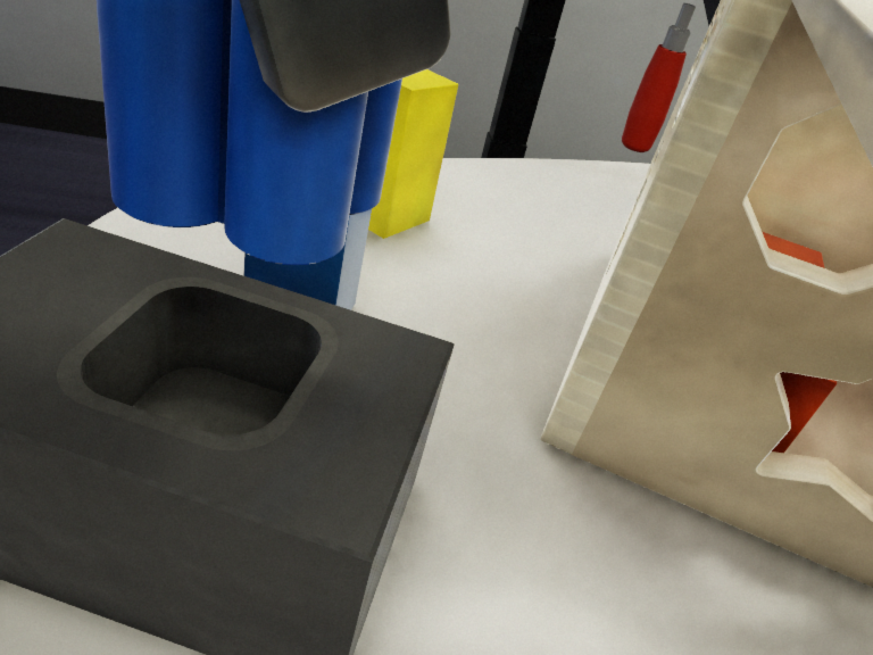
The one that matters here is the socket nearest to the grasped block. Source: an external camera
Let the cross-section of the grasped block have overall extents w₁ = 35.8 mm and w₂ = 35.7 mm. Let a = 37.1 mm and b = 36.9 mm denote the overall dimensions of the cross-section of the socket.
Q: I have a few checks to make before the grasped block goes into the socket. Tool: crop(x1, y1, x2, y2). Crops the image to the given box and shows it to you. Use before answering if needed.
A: crop(0, 20, 500, 520)
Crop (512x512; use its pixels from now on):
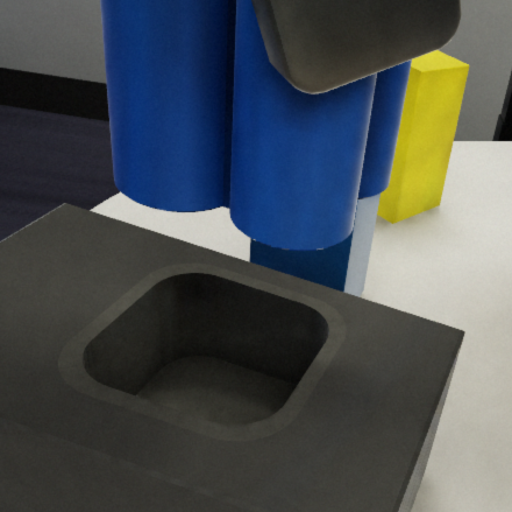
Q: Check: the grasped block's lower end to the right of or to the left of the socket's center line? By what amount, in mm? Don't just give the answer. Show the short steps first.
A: Bottom at [263, 179], socket at [215, 340]
Gap along the axis ≈ 35.4 mm
Pushed straight in, it lands at [255, 346]
Its miss has a component of 40.0 px to the right
Scale that way ≈ 5.52 px/mm
Offset = 40.0 / 5.52 = 7.2 mm
So: right, 7.2 mm
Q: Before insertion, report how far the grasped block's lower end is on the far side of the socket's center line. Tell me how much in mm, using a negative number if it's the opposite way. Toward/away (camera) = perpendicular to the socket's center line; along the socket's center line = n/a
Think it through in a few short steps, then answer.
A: Bottom at [263, 179], socket at [215, 340]
Gap along the axis ≈ 35.4 mm
Pushed straight in, it lands at [255, 346]
Its miss has a component of 6.3 px nearer to the camera
Scale that way ≈ 3.46 px/mm
Offset = 6.3 / 3.46 = 1.8 mm
So: -1.8
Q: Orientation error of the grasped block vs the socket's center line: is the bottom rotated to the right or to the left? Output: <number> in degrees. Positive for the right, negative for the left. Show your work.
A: Bottom at [263, 179]
10 mm back along its center line: [267, 119]
If it were straight, that would be at [266, 119]
The difference has a component of 0.5 px to the right
At about 6.9 px/mm, that's 0.5 / 6.9 = 0.1 mm
Its upper end leans asin(0.1 / 10) = 1° that way, so its bottom points to the left
So: -1
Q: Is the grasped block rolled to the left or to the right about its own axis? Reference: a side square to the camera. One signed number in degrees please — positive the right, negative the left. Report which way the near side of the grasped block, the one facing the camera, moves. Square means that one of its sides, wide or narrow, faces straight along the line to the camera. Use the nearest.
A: -25
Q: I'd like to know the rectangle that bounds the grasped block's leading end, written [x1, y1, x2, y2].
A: [86, 113, 401, 266]
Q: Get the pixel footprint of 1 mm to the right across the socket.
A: 5.6
